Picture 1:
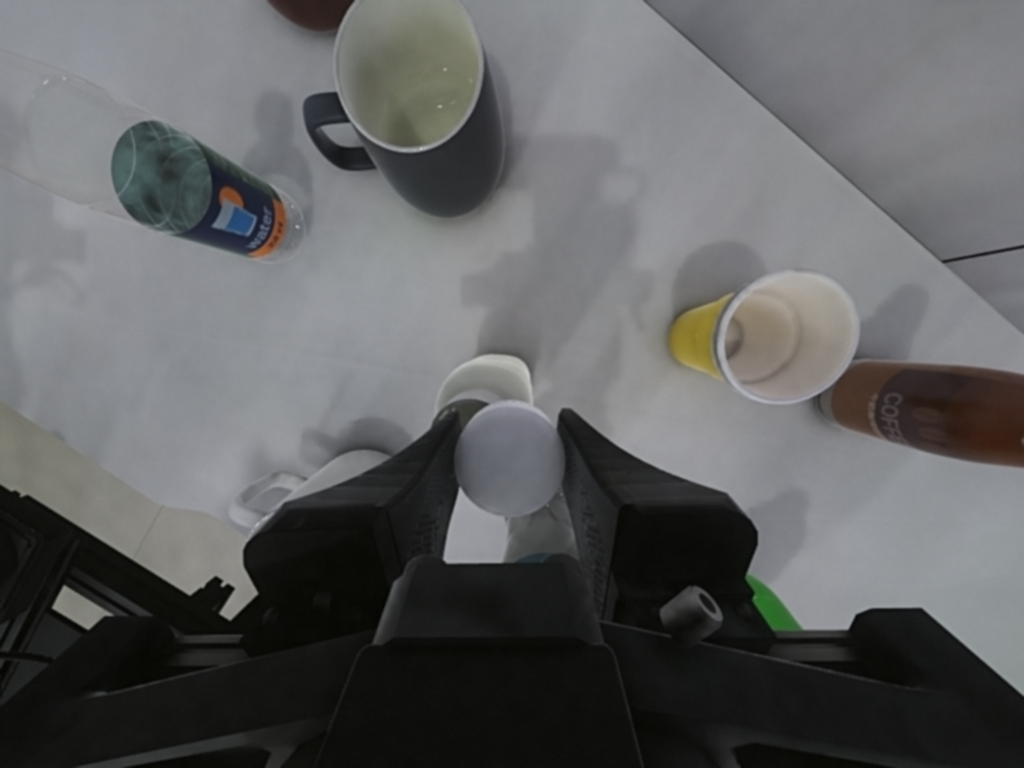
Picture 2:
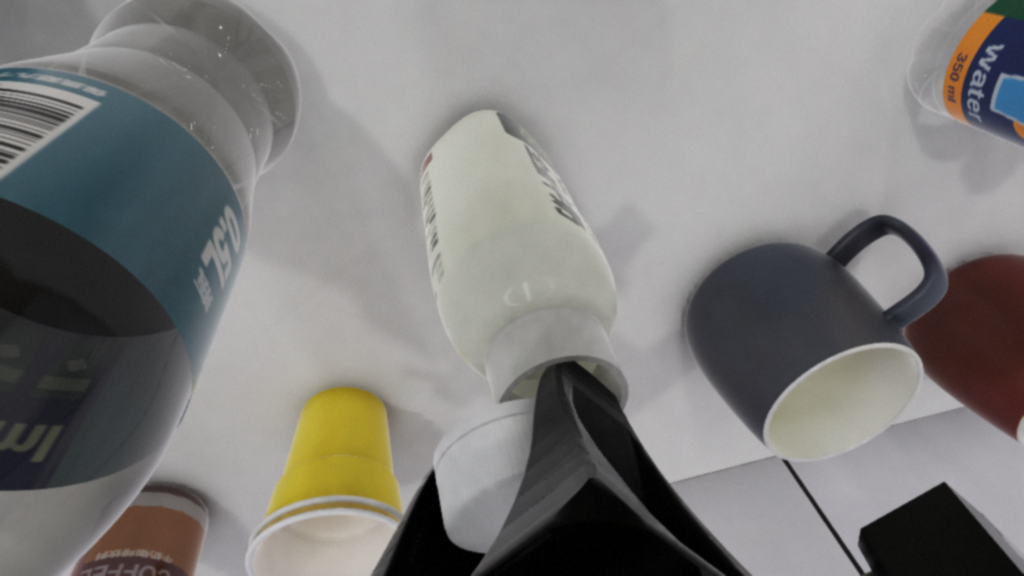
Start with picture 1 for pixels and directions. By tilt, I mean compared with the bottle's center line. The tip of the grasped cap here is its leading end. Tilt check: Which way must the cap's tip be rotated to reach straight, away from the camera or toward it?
The tip must be rotated 6° toward the camera.
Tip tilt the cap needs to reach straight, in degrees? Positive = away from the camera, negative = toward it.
-6°
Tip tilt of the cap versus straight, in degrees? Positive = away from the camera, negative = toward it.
+6°
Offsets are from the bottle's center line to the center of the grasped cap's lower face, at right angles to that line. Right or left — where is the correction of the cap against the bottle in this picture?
Left
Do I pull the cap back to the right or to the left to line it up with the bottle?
left
